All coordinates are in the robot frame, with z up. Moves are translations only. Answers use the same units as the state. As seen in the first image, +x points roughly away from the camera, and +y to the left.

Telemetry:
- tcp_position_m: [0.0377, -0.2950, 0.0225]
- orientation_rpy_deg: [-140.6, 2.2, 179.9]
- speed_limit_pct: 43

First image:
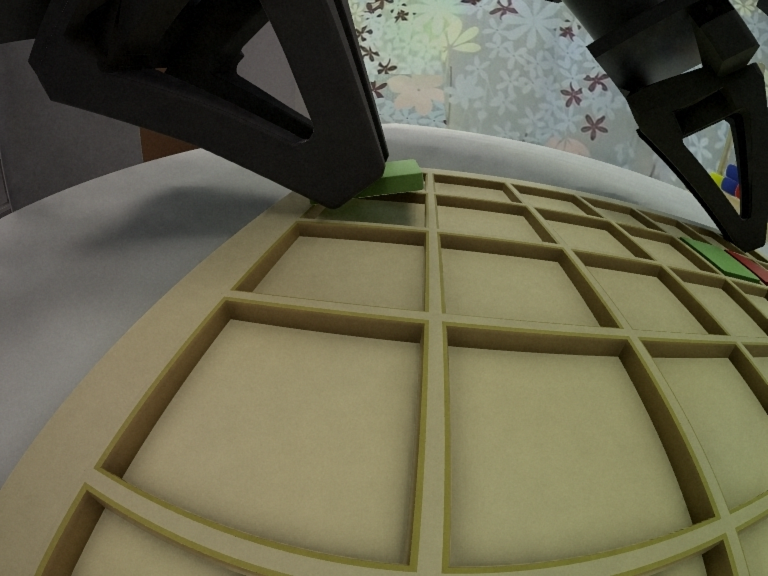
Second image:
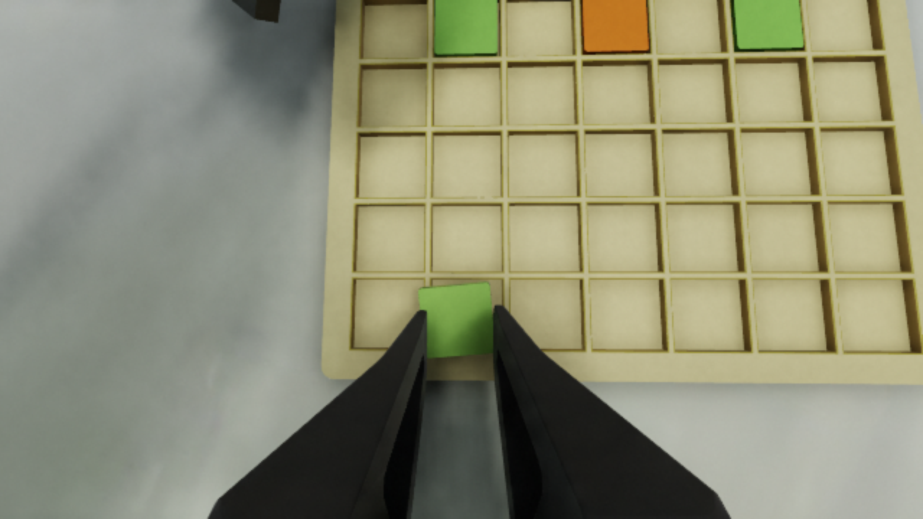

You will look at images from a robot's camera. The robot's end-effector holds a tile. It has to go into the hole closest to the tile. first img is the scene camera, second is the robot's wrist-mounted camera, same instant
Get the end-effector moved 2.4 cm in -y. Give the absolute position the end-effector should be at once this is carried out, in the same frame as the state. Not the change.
[0.0377, -0.3190, 0.0225]
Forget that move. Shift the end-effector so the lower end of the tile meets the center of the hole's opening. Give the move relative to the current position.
[-0.0032, -0.0013, -0.0033]
